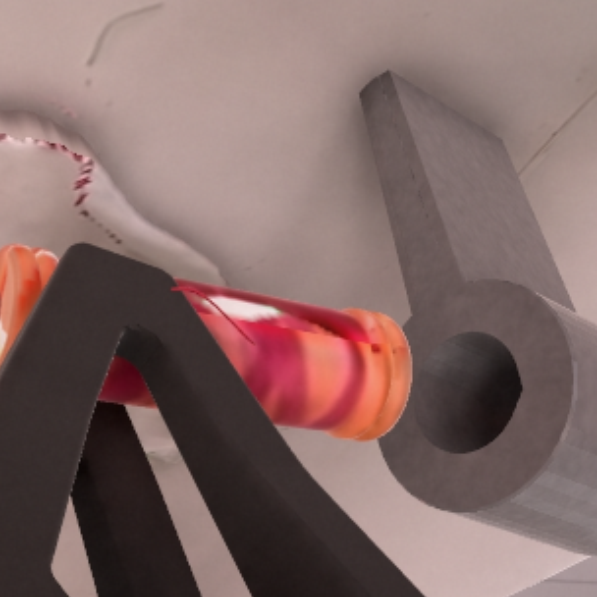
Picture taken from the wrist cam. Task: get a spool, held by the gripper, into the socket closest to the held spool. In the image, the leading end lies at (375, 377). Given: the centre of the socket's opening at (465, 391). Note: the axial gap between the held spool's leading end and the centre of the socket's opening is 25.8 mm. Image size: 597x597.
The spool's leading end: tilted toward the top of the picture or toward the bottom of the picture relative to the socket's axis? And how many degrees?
Up, 10°
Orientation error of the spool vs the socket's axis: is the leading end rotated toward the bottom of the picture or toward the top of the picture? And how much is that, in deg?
Up, 10°
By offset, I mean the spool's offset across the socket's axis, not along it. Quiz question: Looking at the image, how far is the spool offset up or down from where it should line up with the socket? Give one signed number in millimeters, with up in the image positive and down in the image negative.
-3.3 mm
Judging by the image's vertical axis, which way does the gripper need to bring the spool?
Up
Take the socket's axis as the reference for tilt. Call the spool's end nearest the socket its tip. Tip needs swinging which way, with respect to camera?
Away from the camera.
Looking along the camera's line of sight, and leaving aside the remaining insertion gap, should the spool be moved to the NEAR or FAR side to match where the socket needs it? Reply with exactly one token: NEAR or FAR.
FAR
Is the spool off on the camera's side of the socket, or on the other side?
the camera's side
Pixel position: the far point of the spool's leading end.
(340, 360)
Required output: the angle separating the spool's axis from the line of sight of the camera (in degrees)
54°
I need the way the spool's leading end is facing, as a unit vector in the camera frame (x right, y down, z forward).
[0.91, 0.19, 0.37]
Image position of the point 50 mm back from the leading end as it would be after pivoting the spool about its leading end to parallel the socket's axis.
(109, 271)
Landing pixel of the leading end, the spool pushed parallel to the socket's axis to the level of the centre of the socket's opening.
(481, 420)
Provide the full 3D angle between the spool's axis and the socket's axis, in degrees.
14°
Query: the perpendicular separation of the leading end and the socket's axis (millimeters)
6.0 mm
